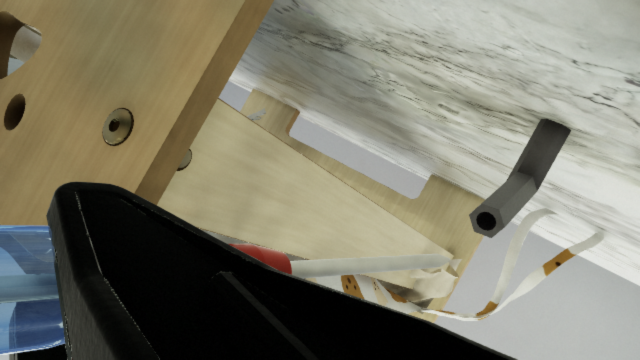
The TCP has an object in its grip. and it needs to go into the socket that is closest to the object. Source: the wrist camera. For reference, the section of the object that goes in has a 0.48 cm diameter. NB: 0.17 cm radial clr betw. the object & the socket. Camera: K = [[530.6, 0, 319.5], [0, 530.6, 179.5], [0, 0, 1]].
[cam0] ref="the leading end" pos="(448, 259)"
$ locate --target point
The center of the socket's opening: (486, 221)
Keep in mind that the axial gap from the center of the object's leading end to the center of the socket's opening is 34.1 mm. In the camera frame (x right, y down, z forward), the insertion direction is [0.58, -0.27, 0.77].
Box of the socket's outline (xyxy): [476, 211, 496, 230]
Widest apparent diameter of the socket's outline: 21 px
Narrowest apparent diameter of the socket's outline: 17 px
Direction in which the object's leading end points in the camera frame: [0.70, 0.07, 0.72]
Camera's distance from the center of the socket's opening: 22.8 cm
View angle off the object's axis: 31°
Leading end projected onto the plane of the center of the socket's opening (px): (481, 227)

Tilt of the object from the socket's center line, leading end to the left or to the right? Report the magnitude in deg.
11° right

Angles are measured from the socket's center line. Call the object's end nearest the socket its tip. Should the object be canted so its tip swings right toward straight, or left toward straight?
Left

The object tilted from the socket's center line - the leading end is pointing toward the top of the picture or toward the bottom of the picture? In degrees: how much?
18° down

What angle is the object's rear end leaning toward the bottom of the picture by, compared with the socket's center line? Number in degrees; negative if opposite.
-18

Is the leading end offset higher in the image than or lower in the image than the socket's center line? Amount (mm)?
3.3 mm lower

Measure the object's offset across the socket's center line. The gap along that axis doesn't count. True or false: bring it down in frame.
False
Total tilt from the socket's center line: 21°
